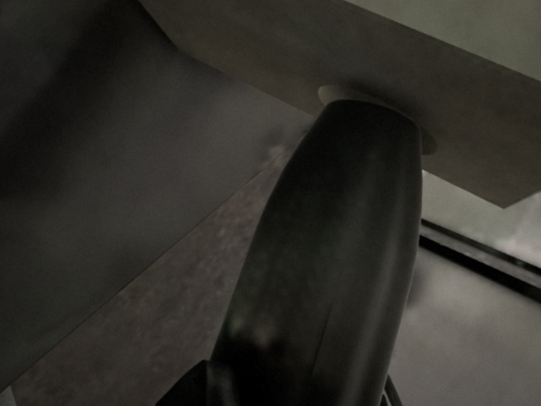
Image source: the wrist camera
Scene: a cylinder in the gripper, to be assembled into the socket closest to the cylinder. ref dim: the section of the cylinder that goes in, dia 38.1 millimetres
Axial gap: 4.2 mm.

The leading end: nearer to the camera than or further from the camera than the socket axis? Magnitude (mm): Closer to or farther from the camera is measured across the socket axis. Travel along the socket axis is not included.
Nearer, 17.8 mm
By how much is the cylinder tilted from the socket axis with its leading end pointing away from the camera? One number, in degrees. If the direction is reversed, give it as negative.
0.0
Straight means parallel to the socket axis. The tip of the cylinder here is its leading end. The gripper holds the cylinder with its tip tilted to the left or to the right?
The tip is tilted to the left.
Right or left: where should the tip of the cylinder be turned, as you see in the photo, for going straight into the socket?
right
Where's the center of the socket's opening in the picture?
(375,121)
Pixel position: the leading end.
(373,115)
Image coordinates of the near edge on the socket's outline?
(386,102)
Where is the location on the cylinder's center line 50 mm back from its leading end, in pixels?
(315,310)
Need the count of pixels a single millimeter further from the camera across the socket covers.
1.0
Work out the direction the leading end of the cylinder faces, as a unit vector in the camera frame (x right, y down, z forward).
[0.31, -0.92, 0.23]
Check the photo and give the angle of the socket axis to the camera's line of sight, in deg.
73.3 deg
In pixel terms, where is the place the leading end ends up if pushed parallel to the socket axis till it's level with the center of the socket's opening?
(380,102)
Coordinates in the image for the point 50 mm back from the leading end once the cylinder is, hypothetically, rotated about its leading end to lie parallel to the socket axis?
(278,293)
